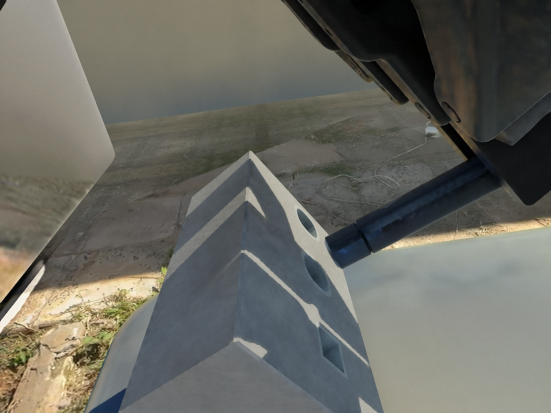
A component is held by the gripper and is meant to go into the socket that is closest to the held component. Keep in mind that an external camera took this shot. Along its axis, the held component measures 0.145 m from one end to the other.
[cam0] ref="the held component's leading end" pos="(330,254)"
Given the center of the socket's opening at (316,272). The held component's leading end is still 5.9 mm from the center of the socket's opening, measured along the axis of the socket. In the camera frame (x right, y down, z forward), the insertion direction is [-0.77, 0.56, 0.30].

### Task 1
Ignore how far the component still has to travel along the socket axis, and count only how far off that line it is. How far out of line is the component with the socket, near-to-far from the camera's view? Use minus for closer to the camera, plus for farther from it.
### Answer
+4.3 mm
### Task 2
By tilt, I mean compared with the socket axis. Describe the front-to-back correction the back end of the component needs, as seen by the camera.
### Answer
Leaning toward the camera
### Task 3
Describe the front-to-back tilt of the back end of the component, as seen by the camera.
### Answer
Leaning away from the camera
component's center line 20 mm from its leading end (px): (387,224)
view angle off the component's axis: 86°
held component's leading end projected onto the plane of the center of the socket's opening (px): (315,264)
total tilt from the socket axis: 11°
